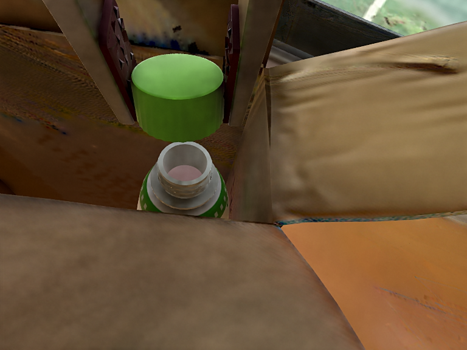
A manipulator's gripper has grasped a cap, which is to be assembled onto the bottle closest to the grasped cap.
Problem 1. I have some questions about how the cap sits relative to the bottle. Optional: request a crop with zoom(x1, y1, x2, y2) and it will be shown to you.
zoom(60, 0, 270, 210)
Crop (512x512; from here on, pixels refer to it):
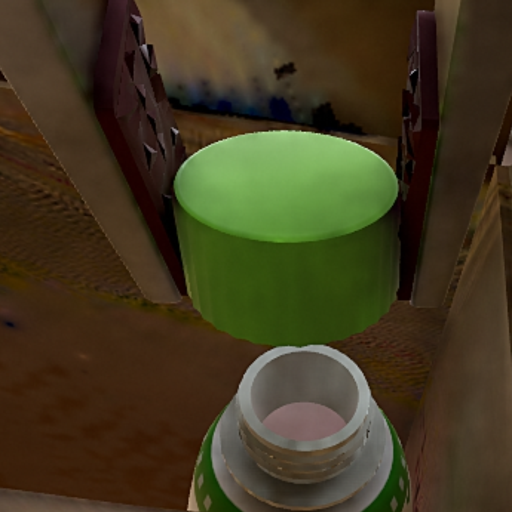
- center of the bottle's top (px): (305, 394)
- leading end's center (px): (295, 278)
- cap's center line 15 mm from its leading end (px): (289, 187)
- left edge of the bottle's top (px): (238, 393)
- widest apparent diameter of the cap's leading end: 212 px
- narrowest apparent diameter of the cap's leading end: 124 px
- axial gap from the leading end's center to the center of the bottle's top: 32.5 mm
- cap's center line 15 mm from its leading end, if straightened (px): (295, 202)
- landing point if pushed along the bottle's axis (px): (295, 394)
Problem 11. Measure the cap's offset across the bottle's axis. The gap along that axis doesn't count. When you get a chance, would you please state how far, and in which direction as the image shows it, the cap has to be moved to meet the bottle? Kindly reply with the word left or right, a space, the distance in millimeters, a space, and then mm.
right 1.8 mm
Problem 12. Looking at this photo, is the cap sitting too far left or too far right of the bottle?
It's sitting too far left.
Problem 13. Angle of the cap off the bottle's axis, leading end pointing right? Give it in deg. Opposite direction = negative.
3
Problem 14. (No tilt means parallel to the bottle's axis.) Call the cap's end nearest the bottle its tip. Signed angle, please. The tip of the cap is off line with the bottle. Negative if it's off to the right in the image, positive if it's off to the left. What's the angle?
-3°
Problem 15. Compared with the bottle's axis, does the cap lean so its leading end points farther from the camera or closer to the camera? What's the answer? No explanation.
closer
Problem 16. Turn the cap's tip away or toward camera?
away
